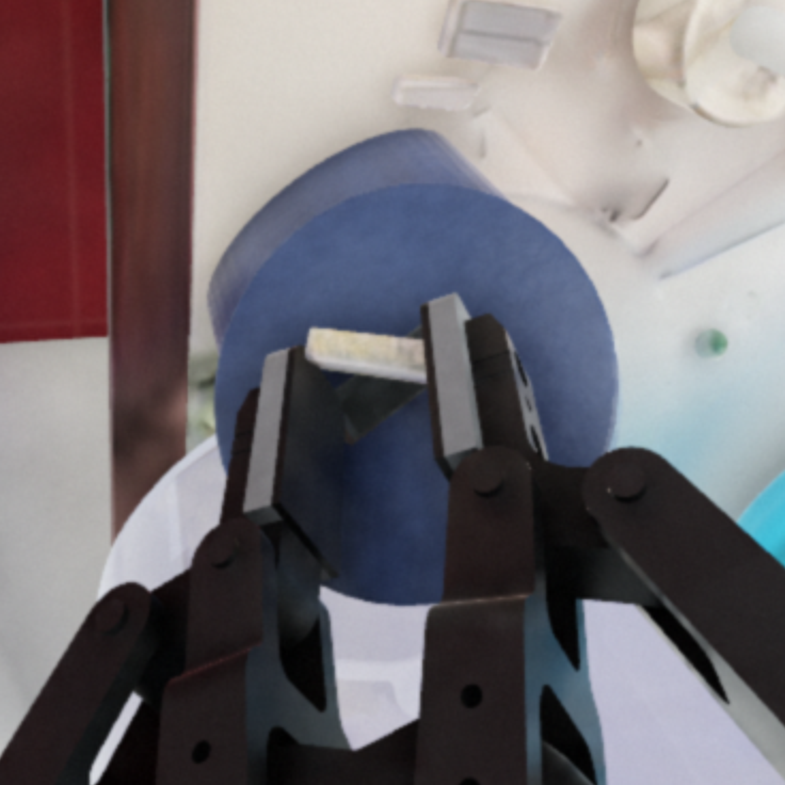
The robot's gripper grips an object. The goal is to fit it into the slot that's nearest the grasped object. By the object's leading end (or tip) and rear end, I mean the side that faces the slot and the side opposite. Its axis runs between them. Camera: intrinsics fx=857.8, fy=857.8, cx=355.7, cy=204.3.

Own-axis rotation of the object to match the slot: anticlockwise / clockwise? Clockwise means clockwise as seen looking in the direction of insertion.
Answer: anticlockwise

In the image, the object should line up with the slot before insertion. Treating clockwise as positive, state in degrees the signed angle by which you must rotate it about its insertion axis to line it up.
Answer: -44°

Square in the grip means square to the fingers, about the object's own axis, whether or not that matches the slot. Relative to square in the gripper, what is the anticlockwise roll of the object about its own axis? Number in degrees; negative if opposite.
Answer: -24

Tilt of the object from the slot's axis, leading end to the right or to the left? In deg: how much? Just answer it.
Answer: 0 deg
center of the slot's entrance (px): [399, 374]
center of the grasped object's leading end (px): [383, 362]
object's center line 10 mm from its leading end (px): [366, 351]
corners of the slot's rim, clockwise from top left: [328, 398], [444, 309], [473, 349], [353, 440]
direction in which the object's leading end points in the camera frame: [0.34, 0.38, 0.86]
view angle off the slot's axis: 21 deg
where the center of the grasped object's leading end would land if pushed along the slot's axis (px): [399, 373]
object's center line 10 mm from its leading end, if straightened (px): [366, 351]
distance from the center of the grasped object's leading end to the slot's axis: 0 mm
